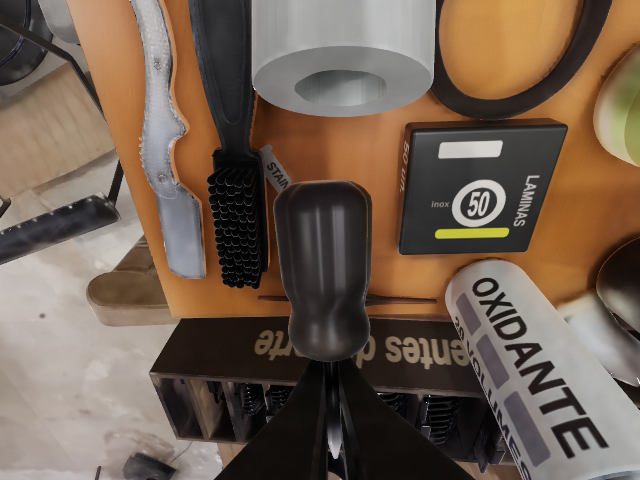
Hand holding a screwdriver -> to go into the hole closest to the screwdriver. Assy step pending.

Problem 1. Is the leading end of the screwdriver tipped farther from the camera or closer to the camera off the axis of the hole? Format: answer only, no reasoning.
closer
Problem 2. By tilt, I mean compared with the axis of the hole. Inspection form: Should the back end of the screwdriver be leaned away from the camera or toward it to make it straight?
The back end should be leaned 10° toward the camera.
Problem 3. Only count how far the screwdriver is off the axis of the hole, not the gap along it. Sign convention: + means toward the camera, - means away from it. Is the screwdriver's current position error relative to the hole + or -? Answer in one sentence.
The error is +.
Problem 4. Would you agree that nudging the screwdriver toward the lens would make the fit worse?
Yes
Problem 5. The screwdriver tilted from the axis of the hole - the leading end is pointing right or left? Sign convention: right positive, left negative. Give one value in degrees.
-3
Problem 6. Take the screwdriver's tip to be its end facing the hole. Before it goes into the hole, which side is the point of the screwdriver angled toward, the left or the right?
It's angled toward the left.
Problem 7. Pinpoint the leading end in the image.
(321, 181)
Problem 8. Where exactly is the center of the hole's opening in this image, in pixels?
(341, 90)
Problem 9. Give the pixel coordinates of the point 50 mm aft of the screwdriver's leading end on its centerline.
(330, 357)
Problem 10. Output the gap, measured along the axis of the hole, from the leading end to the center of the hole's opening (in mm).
26.9 mm
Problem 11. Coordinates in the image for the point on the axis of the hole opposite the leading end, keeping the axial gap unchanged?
(339, 186)
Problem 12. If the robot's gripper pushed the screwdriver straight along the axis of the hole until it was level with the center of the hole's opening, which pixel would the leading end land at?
(322, 73)
